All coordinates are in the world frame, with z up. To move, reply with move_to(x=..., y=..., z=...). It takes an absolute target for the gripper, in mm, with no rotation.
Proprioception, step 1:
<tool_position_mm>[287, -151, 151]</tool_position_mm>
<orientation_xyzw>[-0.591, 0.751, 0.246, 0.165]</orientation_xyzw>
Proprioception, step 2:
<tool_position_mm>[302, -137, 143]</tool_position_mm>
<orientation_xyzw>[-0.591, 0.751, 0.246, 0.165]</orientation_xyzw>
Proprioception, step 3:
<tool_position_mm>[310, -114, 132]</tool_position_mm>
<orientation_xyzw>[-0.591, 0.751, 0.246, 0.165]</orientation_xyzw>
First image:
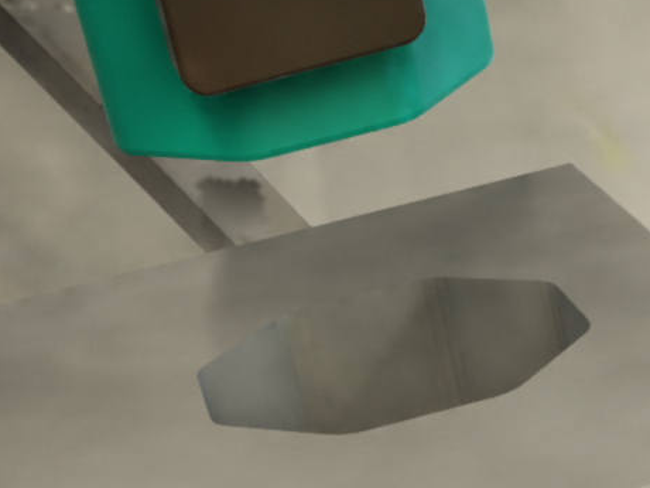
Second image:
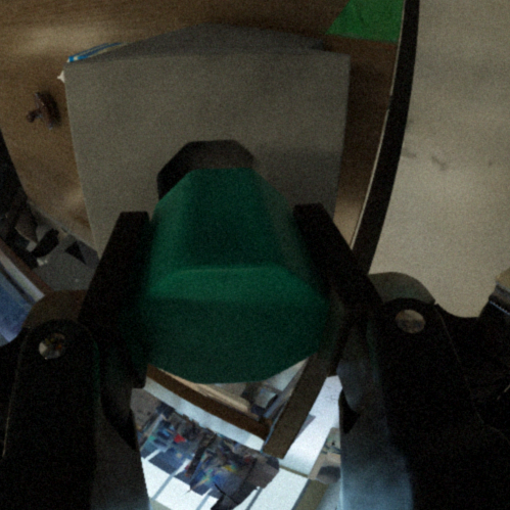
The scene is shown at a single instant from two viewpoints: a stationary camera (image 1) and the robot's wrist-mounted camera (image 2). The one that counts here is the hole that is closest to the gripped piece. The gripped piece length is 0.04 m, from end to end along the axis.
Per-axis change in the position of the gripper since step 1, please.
[23, 37, -19]
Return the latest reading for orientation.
[-0.591, 0.751, 0.246, 0.165]
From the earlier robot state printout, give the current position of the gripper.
[310, -114, 132]
